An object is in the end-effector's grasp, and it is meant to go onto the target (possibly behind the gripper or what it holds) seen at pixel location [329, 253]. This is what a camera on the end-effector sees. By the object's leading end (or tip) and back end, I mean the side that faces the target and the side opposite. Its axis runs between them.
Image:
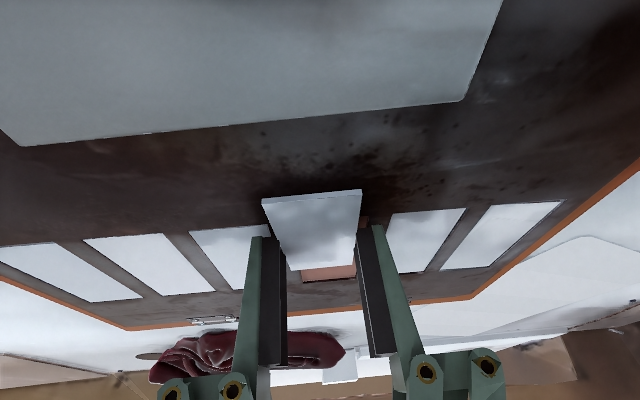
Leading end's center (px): [317, 237]
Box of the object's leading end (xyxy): [261, 188, 361, 266]
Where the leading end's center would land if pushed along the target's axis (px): [316, 226]
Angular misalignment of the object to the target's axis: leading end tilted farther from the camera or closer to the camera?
Closer
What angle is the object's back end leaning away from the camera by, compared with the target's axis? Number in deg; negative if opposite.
+5
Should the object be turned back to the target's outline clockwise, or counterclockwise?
clockwise
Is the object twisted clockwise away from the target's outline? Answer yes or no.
No
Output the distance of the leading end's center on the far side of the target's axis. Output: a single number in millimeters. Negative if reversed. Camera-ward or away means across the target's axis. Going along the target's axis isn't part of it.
-29.3
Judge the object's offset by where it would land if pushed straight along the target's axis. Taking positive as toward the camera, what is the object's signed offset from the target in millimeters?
+29.3 mm
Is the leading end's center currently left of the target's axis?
Yes
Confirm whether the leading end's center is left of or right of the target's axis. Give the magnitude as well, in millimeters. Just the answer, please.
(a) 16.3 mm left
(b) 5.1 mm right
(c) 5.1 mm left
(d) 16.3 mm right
c
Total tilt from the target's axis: 5 deg
